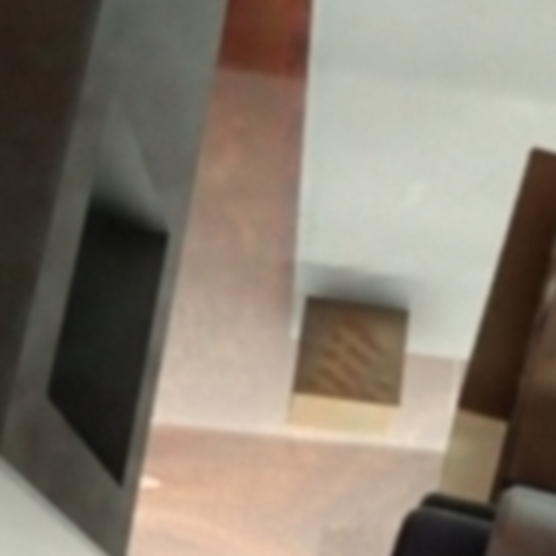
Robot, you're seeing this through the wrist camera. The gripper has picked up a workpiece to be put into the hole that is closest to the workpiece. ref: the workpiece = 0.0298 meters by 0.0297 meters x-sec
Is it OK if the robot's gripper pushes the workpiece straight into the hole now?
Not yet. Swing the workpiece's rear end 10.3° toward the top of the picture and 3.9° away from the viewer, pivoting on its leading end. Twist it 4.0° anticlockwise, as seen from its rear end. Move the workpiece 2 mm toward the viewer. Then slide it straight in.
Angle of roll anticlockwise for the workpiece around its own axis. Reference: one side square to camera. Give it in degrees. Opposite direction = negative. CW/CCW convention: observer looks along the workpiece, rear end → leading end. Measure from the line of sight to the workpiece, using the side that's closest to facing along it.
-26.4
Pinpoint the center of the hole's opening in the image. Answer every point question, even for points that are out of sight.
[118, 300]
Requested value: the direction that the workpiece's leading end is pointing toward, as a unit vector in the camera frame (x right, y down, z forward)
[-0.96, -0.27, 0.04]
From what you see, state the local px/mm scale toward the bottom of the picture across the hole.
9.6
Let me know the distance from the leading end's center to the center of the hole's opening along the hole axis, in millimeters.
38 mm
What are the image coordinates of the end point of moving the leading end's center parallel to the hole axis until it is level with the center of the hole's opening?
[122, 302]
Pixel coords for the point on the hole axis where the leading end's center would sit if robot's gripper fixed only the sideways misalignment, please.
[481, 333]
